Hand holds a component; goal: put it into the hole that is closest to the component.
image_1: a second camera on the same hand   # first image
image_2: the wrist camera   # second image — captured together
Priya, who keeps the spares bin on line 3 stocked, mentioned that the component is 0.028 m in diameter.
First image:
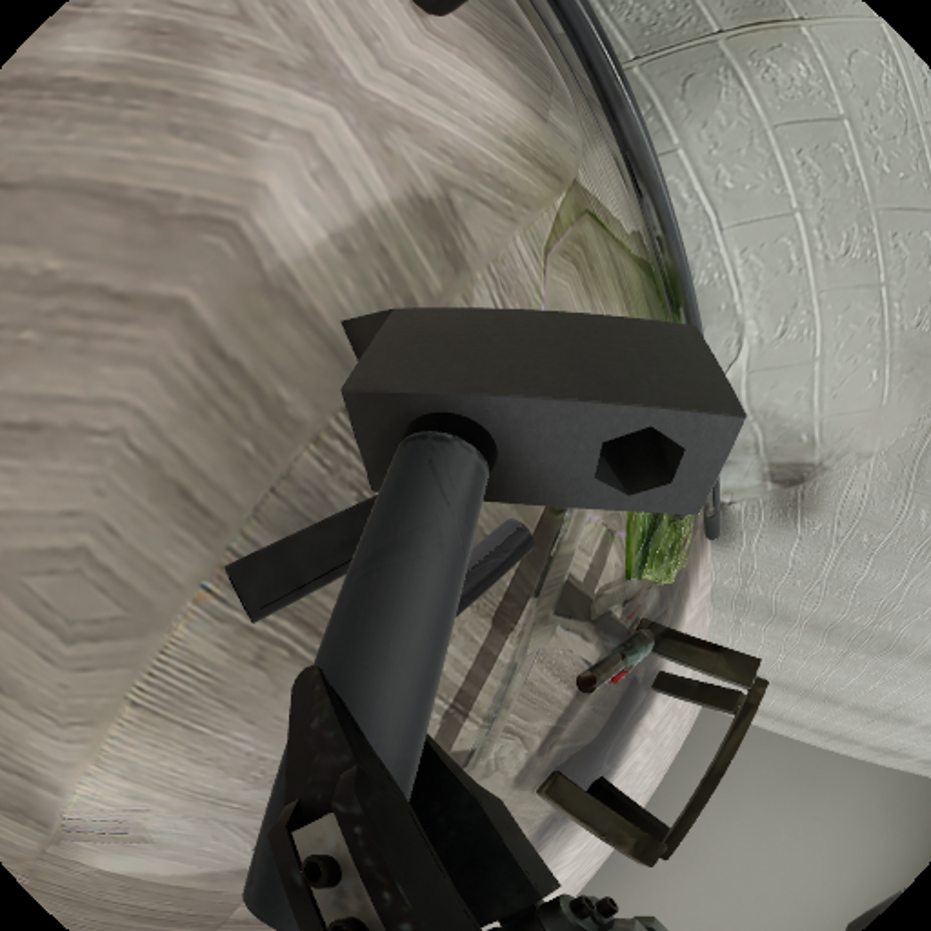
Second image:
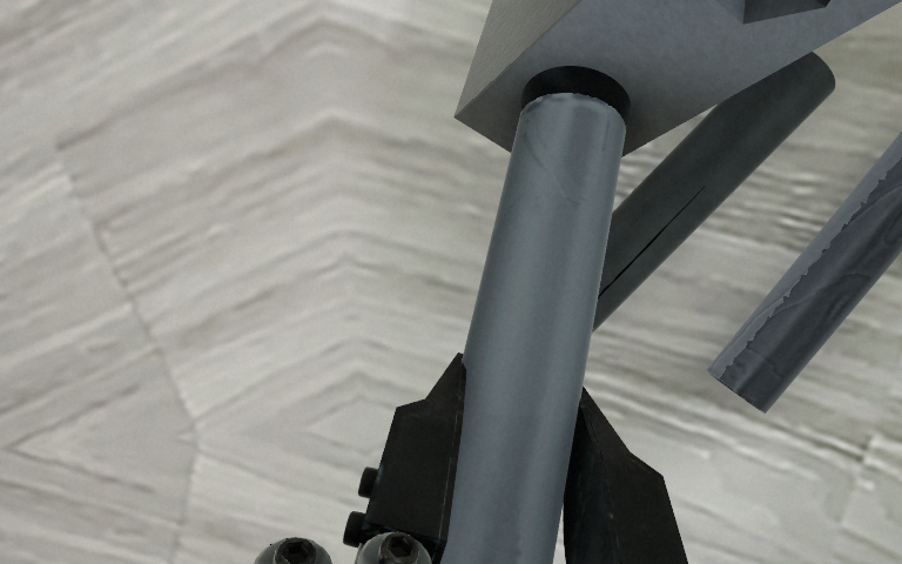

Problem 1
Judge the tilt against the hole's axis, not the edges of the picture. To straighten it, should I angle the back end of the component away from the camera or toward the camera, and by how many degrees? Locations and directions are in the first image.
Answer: Toward the camera, 5 degrees
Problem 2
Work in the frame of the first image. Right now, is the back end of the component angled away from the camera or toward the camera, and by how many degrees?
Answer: Away from the camera, 5 degrees
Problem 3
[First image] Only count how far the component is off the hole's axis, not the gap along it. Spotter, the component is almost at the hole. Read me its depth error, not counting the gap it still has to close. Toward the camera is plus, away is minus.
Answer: -1.4 mm
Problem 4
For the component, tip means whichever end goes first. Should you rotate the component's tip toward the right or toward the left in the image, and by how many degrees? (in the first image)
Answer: Toward the left, 2°
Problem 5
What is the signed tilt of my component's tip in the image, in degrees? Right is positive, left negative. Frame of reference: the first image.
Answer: 2°
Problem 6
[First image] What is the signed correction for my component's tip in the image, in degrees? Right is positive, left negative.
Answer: -2°
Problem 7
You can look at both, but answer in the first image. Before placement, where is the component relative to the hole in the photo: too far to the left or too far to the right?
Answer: It's too far to the left.
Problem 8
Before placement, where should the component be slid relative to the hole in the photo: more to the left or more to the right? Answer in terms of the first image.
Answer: It should be slid more to the right.
